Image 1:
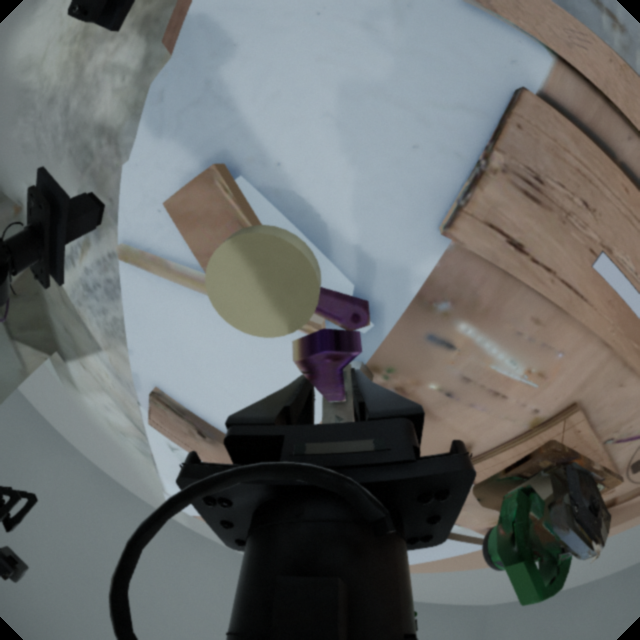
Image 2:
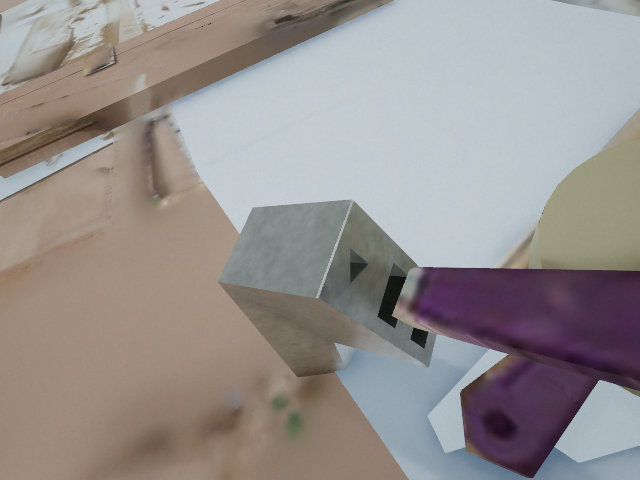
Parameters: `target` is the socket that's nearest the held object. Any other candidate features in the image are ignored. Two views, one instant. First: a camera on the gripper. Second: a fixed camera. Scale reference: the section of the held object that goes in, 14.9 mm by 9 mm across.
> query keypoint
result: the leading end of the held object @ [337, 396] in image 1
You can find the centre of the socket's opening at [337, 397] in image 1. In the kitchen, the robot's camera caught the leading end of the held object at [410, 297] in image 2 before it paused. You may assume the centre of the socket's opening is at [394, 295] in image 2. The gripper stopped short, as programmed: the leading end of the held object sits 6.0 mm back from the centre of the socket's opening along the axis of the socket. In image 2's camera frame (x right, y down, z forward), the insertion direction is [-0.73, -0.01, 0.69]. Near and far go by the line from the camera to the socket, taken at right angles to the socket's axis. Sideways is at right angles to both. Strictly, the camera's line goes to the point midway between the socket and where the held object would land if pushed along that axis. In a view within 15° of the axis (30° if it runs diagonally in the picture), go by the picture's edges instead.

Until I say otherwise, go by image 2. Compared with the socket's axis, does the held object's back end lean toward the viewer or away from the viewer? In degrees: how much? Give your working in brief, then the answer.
If it were straight, the held object would be seen about 61° from end-on
It's seen about 48° from end-on
Its back end leans 61 - 48 = 13° toward the viewer, so its leading end points away from the viewer
=> toward, 13°
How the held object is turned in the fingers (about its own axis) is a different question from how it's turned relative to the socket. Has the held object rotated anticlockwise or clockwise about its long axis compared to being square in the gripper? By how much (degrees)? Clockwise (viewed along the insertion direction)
anticlockwise, 1°
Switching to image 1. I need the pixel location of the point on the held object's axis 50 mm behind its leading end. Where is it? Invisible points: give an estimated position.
[331, 383]
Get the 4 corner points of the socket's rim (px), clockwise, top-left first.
[328, 392], [347, 391], [347, 402], [328, 403]
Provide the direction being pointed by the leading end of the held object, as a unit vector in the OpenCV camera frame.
[0.13, 0.41, 0.90]
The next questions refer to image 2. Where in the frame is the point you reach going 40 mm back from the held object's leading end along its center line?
[585, 323]
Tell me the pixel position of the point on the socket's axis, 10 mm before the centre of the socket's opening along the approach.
[427, 300]
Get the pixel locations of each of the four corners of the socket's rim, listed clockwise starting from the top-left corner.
[393, 262], [409, 277], [395, 328], [377, 316]
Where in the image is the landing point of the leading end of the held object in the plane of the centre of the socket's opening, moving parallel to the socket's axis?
[391, 294]
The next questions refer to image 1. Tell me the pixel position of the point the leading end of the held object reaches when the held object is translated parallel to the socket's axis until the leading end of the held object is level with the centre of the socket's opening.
[338, 399]
